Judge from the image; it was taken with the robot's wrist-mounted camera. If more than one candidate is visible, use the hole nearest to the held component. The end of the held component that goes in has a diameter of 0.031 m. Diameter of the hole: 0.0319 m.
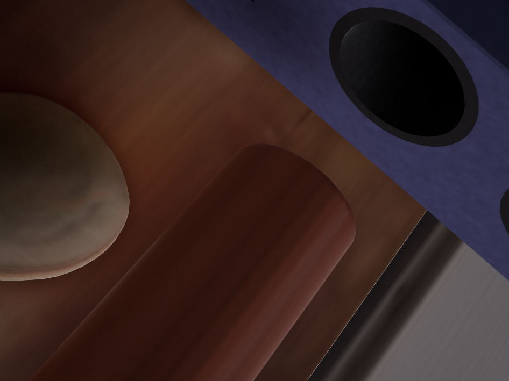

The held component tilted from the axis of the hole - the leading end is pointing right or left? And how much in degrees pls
2 deg left
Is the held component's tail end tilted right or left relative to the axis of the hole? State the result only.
right
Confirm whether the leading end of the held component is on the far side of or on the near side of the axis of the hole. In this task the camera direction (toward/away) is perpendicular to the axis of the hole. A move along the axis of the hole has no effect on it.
far side
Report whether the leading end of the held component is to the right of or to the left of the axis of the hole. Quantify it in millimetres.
0.5 mm left
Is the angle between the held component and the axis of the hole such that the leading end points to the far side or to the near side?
far side
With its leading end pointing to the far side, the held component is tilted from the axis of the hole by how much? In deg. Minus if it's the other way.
5
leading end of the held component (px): (296, 194)
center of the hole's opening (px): (398, 82)
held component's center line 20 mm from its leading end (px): (240, 263)
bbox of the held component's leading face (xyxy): [238, 139, 359, 244]
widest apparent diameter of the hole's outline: 144 px
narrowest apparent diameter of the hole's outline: 91 px
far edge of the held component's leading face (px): (276, 217)
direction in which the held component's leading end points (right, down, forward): [0.58, -0.70, 0.43]
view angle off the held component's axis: 62 deg
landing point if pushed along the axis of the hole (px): (385, 93)
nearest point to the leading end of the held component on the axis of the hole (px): (306, 186)
